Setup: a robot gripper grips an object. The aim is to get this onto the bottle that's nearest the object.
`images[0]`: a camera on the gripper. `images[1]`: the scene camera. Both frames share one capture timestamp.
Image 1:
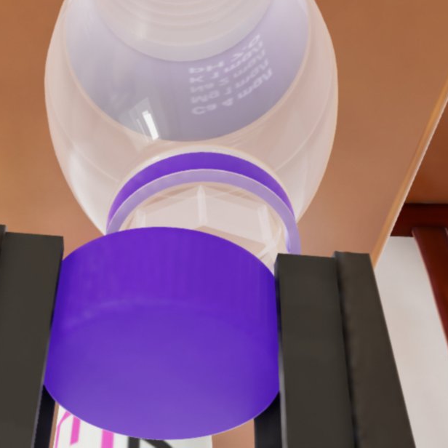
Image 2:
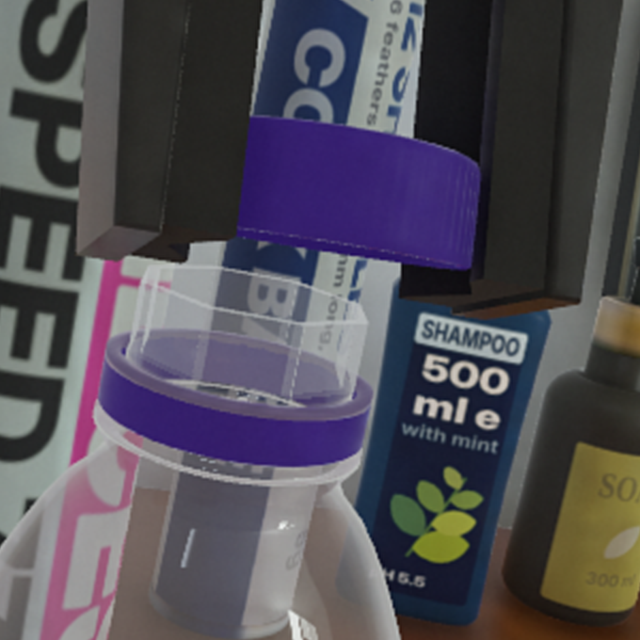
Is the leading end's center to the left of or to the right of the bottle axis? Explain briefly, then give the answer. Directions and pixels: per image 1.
Leading end at [164, 306], bottle at [204, 292]
Gap along the axis ≈ 6.9 mm
Pushed straight on, it lands at [164, 275]
Its miss has a component of 40.1 px to the left
Scale that way ≈ 6.77 px/mm
Offset = 40.1 / 6.77 = 5.9 mm
=> Left

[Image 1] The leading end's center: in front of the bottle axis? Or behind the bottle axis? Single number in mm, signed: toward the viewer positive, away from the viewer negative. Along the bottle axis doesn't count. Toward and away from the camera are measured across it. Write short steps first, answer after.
Image 1: leading end at [164, 306], bottle at [204, 292]
Image 2: leading end at [326, 247], bottle at [255, 293]
Let g be the gap along the axis, d the offset away from image 1's camera, and s the offset to the right in image 1
s ≈ -5.9 mm
In image 1 it looks 1.6 mm out along the axis: 0.65 g + 0.76 d + 0.03 s = 1.6
In image 2 it looks 6.6 mm out along the axis: 0.98 g + 0.17 d - 0.08 s = 6.6
Solving: g = 6.9 mm, d = -3.5 mm
=> +3.5

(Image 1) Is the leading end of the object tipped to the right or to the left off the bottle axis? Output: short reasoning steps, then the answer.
Leading end at [164, 306]
10 mm back along its center line: [161, 368]
If it were straight, that would be at [164, 359]
The difference has a component of 3.6 px to the left
At about 7.76 px/mm, that's 3.6 / 7.76 = 0.5 mm
Its rear end leans asin(0.5 / 10) = 3° that way, so its leading end points to the right
=> Right

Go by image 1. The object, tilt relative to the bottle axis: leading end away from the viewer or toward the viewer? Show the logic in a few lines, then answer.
If it were straight, the object would be seen about 42° from end-on
It's seen about 52° from end-on
Its rear end leans 52 - 42 = 10° away from the viewer, so its leading end points toward the viewer
=> Toward
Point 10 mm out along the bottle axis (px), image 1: [208, 340]
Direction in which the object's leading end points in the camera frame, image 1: [0.03, -0.67, 0.74]
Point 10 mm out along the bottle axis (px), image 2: [271, 207]
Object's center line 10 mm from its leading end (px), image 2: [340, 159]
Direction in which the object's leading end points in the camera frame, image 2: [-0.16, 0.99, -0.01]
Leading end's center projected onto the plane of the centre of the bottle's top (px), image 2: [314, 305]
